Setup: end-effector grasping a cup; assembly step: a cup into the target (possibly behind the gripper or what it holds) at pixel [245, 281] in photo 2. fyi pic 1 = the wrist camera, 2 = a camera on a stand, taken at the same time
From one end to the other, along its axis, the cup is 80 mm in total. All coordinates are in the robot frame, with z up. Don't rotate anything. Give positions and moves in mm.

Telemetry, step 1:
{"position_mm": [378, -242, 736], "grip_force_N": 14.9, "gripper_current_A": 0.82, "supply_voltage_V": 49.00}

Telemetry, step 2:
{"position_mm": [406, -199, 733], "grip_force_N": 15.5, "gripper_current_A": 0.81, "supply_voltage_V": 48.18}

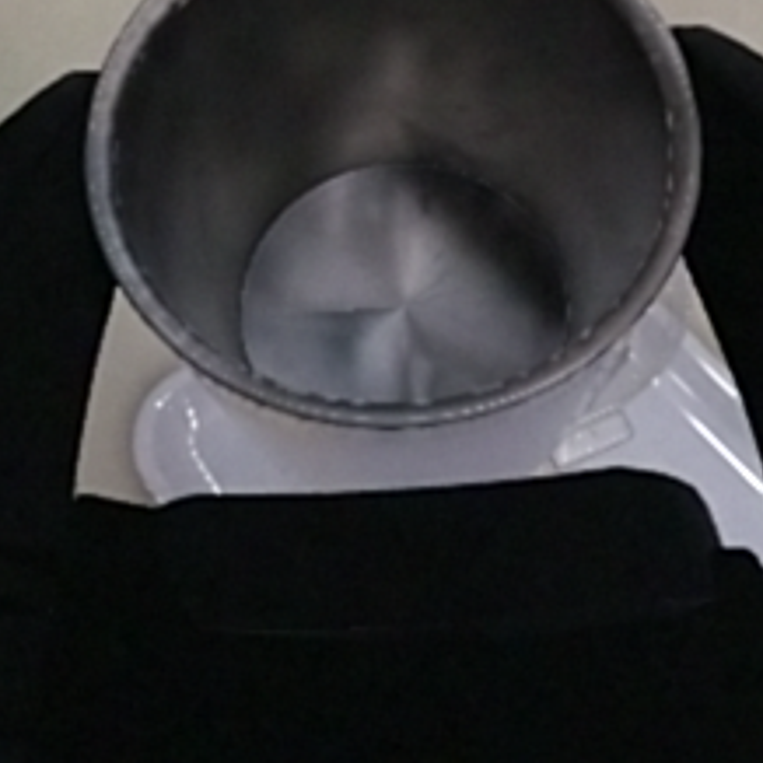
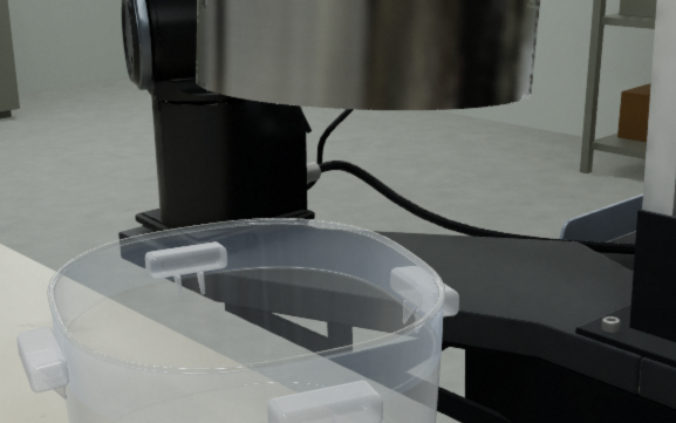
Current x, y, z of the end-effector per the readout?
[406, -199, 733]
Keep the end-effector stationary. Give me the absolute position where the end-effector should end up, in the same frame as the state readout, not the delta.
[406, -199, 733]
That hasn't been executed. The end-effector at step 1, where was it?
[378, -242, 736]
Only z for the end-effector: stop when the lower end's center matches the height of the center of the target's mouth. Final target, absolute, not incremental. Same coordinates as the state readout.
[406, -199, 699]
